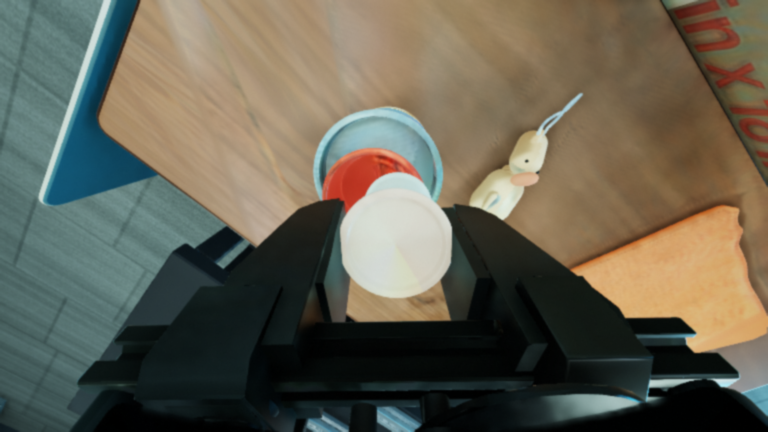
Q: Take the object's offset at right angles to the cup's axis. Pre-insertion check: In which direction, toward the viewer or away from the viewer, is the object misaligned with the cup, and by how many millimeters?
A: Toward the viewer, 2 mm
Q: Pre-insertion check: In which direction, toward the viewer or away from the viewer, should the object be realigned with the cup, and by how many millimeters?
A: Away from the viewer, 2 mm
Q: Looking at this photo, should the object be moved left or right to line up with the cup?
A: It should be moved left.
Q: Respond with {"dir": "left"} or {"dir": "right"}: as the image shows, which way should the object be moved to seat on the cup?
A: {"dir": "left"}
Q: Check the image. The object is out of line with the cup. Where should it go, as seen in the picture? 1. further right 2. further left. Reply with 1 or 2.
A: 2
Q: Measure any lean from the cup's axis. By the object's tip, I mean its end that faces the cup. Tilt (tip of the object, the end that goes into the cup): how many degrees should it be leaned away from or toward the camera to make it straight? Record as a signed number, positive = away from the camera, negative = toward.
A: -10°
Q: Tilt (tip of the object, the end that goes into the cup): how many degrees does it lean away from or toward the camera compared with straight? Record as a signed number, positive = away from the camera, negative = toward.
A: 10°
